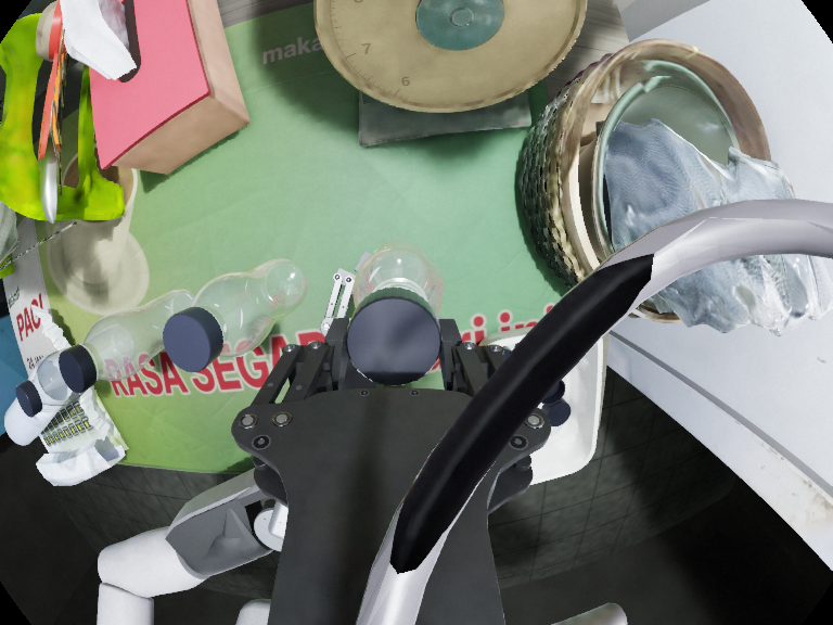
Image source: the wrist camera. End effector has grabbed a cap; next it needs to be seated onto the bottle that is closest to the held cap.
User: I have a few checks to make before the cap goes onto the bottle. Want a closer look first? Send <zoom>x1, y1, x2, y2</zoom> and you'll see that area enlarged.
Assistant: <zoom>310, 260, 470, 420</zoom>
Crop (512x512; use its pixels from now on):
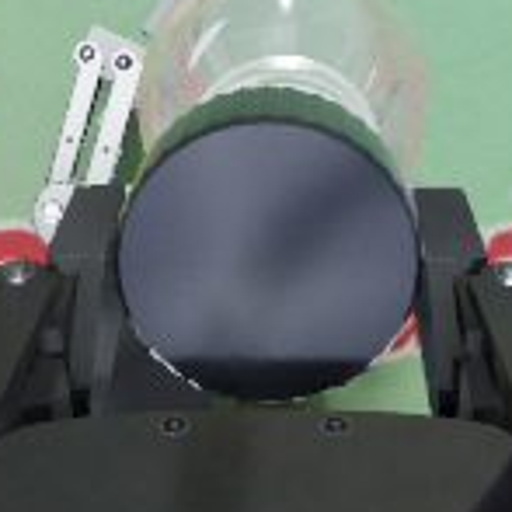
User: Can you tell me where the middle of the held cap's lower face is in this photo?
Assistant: (269, 223)
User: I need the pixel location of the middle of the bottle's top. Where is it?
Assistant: (282, 182)
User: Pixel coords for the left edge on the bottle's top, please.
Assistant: (182, 180)
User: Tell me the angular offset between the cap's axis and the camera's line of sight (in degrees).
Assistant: 19
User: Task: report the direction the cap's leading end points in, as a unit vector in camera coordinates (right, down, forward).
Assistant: [-0.05, -0.27, 0.96]
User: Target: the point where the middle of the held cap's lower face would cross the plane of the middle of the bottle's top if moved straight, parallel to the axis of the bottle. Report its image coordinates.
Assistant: (271, 171)
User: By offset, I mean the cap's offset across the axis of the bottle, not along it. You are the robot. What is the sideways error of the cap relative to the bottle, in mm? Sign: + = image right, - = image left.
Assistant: -1.8 mm
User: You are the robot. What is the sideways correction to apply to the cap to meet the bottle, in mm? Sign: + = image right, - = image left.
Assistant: +1.8 mm
